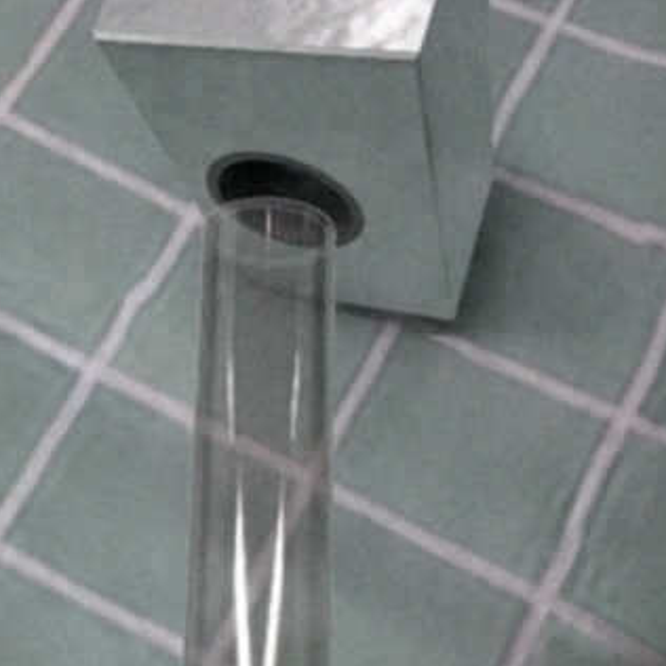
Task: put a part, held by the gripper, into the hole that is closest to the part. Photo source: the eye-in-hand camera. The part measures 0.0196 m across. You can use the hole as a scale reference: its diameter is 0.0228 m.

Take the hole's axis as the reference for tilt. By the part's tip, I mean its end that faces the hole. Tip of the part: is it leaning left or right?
Left.

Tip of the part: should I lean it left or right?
Right.

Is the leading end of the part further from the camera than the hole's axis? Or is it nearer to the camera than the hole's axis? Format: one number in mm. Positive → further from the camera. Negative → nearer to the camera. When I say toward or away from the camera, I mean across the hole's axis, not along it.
-13

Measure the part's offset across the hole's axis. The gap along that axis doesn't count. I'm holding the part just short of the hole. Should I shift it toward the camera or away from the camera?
I should shift it away from the camera.
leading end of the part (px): (268, 231)
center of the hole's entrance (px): (284, 204)
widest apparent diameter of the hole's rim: 141 px
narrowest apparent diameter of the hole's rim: 70 px
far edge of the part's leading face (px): (259, 260)
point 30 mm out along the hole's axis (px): (228, 372)
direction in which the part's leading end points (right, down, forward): [0.02, -0.97, 0.22]

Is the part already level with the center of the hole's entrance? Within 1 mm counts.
no
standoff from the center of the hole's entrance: 12 mm
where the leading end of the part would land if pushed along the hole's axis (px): (292, 160)
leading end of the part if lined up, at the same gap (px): (263, 268)
